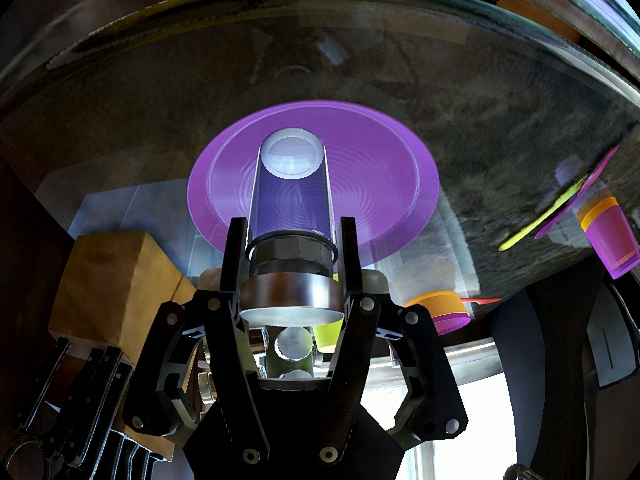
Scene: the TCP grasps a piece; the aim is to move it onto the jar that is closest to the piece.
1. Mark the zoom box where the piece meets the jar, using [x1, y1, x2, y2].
[210, 190, 370, 350]
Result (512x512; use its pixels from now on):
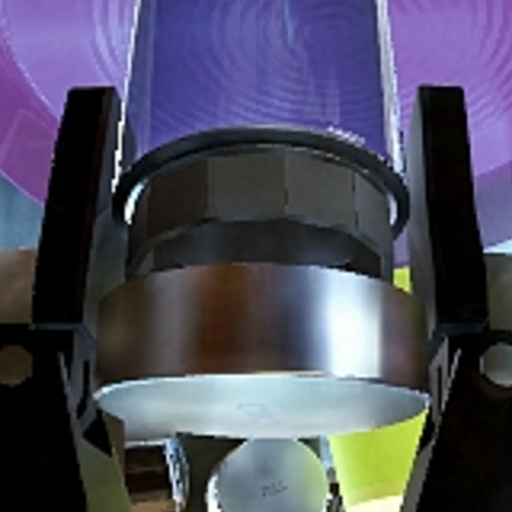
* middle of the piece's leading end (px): (262, 320)
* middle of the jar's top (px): (261, 281)
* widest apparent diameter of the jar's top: 268 px
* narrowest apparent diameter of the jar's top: 121 px
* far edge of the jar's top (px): (262, 334)
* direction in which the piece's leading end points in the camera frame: [-0.03, -0.89, 0.46]
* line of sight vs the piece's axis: 73°
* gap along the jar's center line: 0.0065 m
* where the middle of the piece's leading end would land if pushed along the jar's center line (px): (261, 276)
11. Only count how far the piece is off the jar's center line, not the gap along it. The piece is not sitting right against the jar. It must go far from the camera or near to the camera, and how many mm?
Far from the camera, by 1.6 mm.
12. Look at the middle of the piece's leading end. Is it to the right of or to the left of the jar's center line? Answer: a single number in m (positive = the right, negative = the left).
0.0000
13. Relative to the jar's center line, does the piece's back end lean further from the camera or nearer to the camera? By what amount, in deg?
7° further
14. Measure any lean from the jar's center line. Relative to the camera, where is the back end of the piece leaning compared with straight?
Away from the camera
